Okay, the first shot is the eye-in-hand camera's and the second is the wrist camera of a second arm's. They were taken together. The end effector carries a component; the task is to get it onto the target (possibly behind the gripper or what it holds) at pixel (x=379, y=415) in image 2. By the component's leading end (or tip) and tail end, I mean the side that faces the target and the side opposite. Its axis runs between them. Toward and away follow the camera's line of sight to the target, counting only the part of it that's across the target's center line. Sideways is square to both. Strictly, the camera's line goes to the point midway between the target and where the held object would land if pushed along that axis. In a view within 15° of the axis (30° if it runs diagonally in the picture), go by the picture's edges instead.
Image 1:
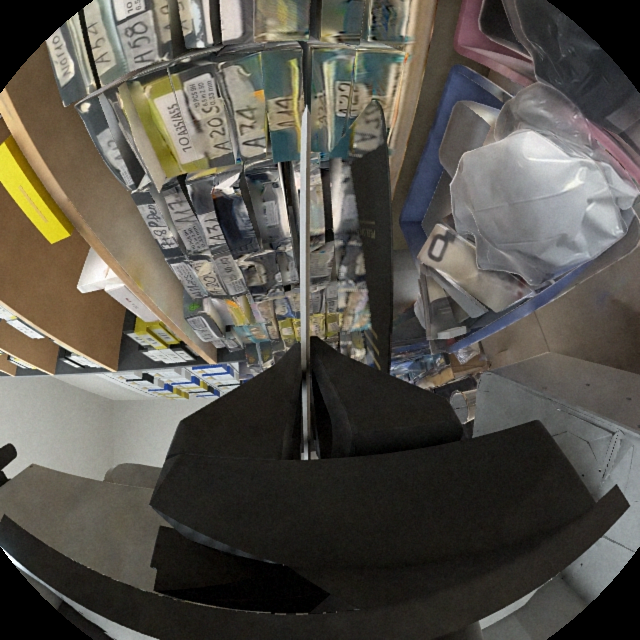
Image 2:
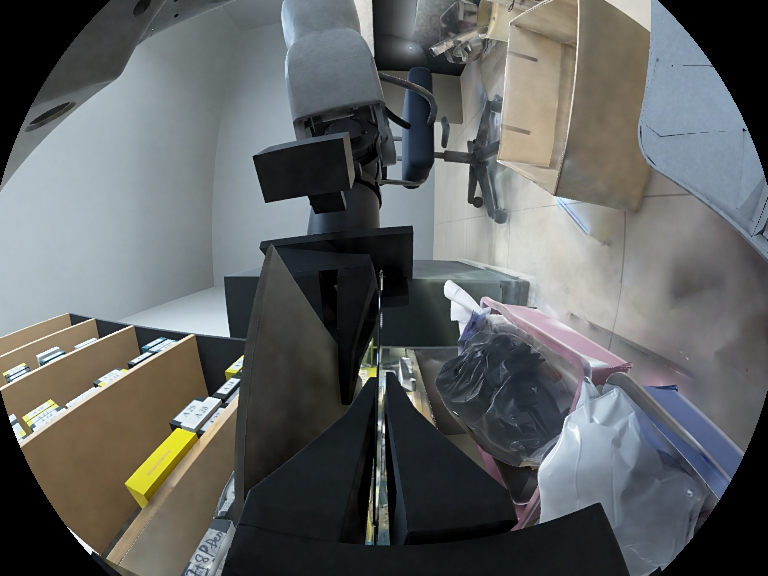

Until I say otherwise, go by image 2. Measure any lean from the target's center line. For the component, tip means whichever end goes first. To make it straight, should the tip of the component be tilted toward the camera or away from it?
The tip should be tilted 5° away from the camera.
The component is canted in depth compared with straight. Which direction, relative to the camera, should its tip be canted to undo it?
Away from the camera
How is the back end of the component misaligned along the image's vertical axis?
Tilted down
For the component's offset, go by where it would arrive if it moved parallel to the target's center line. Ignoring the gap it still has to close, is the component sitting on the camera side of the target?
Yes
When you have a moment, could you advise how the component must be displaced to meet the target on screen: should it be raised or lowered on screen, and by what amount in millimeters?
Raised, 2.8 mm
